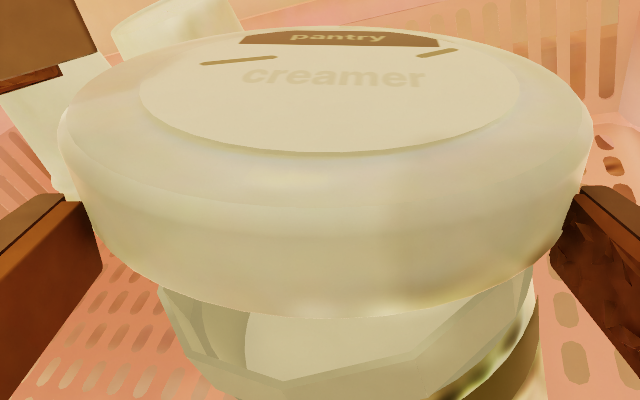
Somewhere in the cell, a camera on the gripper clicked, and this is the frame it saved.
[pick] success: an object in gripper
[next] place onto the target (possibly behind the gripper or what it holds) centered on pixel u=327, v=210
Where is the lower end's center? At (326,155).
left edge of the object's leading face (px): (92,179)
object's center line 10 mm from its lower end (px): (326,108)
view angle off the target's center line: 52°
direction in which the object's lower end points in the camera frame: [0.01, 0.84, 0.55]
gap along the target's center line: 13.6 mm
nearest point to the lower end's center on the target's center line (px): (307,161)
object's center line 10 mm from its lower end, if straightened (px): (310,113)
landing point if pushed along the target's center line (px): (345,205)
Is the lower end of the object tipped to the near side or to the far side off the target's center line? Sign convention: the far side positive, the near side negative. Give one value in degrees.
-2
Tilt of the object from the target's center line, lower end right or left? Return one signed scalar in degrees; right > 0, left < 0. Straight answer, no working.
-18
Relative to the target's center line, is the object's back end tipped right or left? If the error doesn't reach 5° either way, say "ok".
right
